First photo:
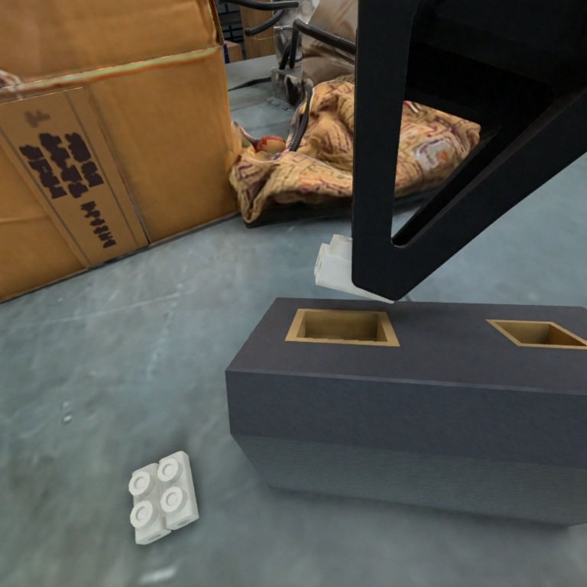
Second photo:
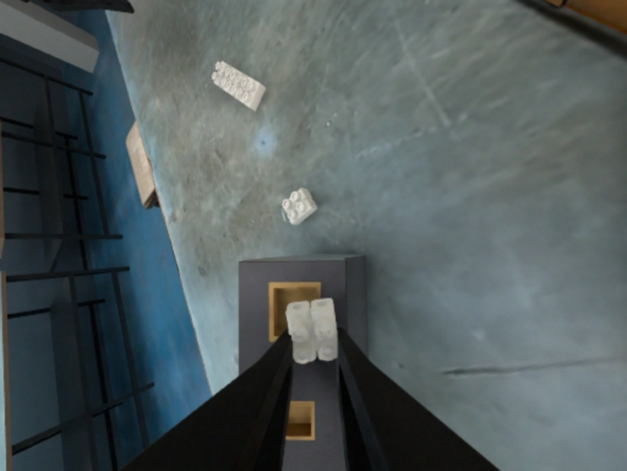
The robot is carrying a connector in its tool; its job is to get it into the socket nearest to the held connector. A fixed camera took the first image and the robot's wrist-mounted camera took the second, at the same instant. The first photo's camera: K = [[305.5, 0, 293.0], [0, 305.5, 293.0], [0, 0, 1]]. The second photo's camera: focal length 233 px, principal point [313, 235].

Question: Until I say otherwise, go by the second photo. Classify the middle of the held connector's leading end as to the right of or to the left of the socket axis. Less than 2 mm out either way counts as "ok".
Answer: Right

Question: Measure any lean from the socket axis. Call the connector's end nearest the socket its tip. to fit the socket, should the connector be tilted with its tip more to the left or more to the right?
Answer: right

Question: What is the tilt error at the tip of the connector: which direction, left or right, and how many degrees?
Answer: Left, 4°

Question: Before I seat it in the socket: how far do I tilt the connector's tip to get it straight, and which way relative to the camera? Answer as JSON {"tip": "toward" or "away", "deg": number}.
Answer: {"tip": "away", "deg": 14}

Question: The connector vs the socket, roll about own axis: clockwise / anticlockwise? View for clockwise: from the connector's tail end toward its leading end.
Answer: Anticlockwise

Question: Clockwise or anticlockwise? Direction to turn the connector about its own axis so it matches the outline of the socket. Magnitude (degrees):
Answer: Clockwise, 7°

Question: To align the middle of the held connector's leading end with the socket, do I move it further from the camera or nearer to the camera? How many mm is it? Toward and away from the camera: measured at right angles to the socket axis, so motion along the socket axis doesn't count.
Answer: 0.0 mm

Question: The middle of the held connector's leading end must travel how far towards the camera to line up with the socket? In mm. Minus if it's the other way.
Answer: 0.0
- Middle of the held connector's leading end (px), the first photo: [349, 286]
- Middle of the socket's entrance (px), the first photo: [341, 324]
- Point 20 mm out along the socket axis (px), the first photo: [343, 260]
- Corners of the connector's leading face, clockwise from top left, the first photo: [314, 270], [376, 286], [392, 305], [316, 286]
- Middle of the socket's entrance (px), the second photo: [294, 311]
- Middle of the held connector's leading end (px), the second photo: [313, 322]
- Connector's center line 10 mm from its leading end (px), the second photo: [313, 336]
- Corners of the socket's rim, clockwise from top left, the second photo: [273, 287], [315, 287], [316, 336], [273, 336]
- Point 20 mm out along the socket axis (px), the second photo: [289, 325]
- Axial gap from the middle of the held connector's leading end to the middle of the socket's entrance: 9.5 mm
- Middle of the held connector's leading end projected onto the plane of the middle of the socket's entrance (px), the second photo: [314, 316]
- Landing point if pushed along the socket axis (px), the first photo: [348, 313]

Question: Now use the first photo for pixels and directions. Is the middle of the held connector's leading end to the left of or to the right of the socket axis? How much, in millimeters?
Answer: Right, 2.3 mm

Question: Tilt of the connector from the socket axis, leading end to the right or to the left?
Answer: Left

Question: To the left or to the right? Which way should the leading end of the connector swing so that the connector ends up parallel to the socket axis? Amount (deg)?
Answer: Right, 15°
